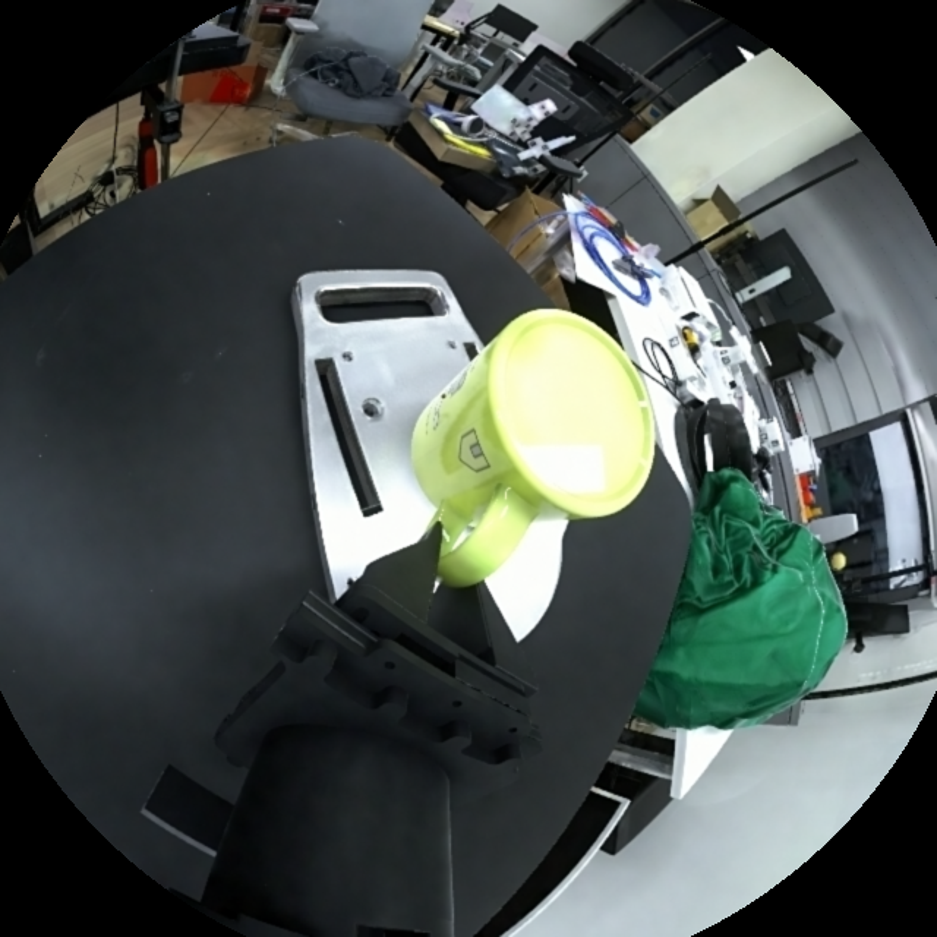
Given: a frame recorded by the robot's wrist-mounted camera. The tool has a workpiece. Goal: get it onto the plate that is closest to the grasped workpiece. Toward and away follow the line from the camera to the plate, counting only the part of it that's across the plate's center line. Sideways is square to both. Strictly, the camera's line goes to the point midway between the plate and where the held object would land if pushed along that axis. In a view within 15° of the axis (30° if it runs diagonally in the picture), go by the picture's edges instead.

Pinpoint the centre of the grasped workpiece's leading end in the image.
(480,455)
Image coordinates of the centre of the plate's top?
(439,441)
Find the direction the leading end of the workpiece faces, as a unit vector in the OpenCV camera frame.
[-0.40, 0.17, 0.90]
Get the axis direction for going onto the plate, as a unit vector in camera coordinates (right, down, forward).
[-0.51, 0.25, 0.82]
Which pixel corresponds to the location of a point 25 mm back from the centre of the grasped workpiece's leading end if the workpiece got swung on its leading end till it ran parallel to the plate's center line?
(504,442)
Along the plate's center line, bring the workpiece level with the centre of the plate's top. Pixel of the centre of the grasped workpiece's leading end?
(464,463)
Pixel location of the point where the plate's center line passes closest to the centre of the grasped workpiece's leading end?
(453,431)
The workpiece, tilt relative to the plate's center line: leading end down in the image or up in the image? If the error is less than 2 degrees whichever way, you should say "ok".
ok
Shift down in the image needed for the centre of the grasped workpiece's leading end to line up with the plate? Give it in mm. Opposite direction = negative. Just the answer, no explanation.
-20
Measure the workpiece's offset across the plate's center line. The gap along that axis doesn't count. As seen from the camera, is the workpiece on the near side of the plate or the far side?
far
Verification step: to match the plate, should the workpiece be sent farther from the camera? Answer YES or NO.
NO
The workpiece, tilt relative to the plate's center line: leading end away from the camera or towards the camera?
Away
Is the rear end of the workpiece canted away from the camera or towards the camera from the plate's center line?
Towards
